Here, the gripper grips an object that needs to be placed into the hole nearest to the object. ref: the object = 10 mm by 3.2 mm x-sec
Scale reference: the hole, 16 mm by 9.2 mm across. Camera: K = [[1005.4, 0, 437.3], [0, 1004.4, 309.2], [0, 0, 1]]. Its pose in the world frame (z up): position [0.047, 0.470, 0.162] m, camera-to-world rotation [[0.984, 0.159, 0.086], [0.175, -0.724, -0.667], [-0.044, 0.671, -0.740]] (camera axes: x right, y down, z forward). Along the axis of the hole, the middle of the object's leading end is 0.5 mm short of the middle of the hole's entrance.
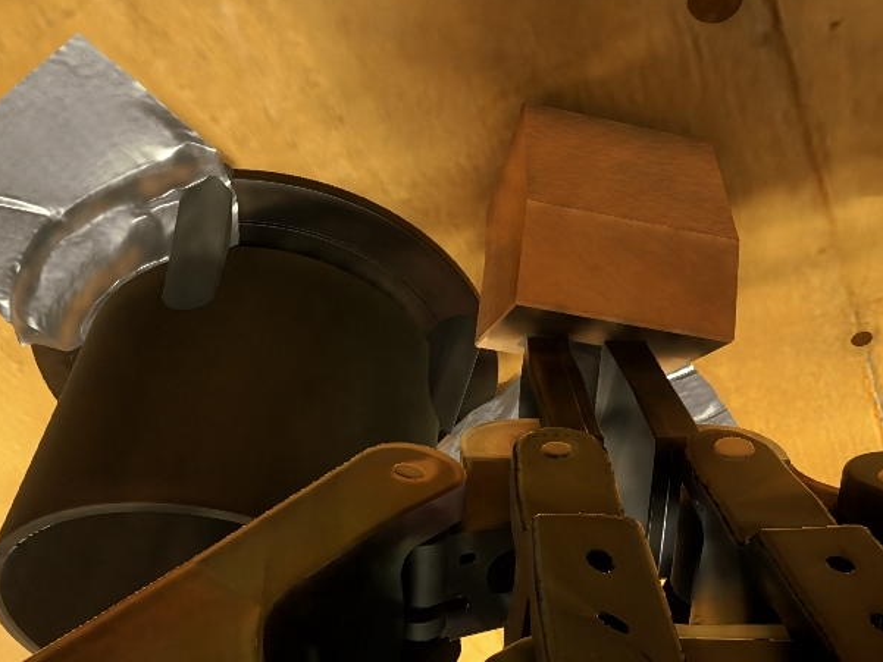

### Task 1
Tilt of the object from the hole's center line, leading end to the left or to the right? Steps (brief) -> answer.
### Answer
Leading end at (573, 351)
10 mm back along its center line: (574, 407)
If it were straight, that would be at (567, 406)
The difference has a component of 6.6 px to the right
At about 5.84 px/mm, that's 6.6 / 5.84 = 1.1 mm
Its tail end leans asin(1.1 / 10) = 6° that way, so its leading end points to the left
=> Left

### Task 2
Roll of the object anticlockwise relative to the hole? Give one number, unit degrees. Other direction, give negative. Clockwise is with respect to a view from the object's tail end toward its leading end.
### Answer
-5

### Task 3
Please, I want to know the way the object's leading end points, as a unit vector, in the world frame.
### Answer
[-0.11, 0.51, -0.85]

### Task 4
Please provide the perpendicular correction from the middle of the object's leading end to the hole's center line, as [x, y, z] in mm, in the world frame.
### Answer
[-0.5, -0.1, -0.1]

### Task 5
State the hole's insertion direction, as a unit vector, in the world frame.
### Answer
[0.00, 0.53, -0.85]

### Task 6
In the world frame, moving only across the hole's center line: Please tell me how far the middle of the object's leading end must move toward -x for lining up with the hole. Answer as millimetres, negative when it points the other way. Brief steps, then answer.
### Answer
Move to the right ≈ -0.5 mm, along [0.97, 0.19, 0.12]
Move further from the camera ≈ 0.0 mm, along [0.23, -0.83, -0.51]
x: -0.5 × 0.97 + 0.0 × 0.23 = -0.5 mm
=> 0.5

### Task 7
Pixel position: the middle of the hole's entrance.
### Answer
(570, 348)

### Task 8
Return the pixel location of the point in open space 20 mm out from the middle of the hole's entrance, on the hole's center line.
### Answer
(559, 460)

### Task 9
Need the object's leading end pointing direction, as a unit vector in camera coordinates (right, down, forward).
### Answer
[0.02, -0.96, 0.28]

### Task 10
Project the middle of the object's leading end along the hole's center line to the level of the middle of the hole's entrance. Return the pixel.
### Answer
(573, 348)
